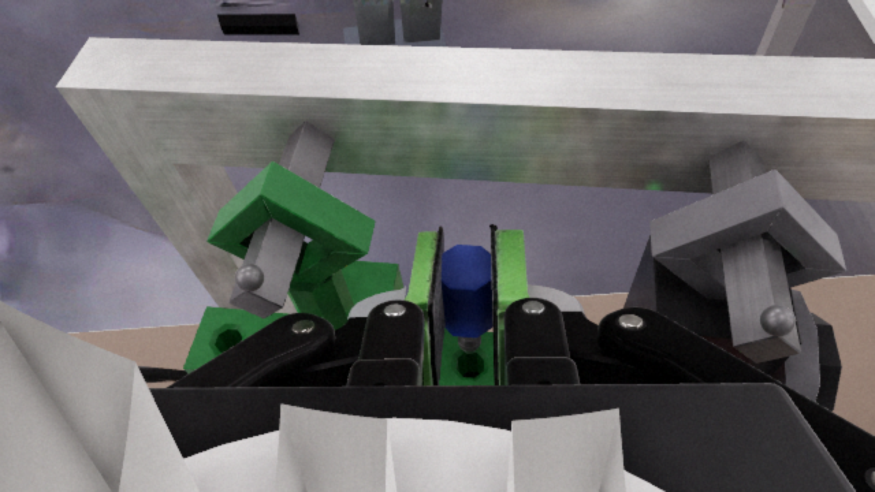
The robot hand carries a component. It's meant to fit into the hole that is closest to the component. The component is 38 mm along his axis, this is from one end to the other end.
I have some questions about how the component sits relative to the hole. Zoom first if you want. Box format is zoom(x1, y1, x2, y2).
zoom(380, 240, 540, 400)
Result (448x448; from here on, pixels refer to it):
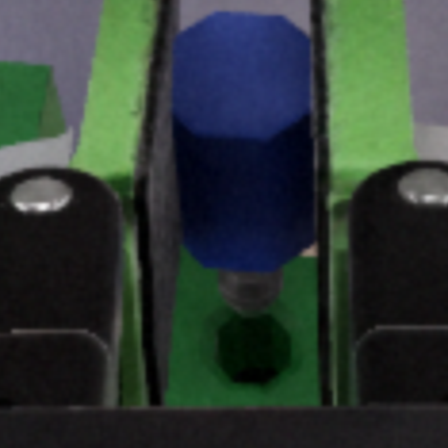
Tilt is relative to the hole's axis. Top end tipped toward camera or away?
away
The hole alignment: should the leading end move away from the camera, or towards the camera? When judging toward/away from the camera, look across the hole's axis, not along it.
Away
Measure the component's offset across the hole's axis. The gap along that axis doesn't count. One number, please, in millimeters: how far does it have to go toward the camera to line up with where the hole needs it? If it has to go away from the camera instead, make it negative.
-3 mm
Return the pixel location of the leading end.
(251, 304)
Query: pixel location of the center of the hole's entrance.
(252, 342)
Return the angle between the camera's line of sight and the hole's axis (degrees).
24
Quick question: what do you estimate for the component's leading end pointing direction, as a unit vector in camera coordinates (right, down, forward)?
[0.06, 0.68, 0.73]
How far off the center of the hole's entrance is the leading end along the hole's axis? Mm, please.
16 mm
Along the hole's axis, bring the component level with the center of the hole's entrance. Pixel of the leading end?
(256, 365)
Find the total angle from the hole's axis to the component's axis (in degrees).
9
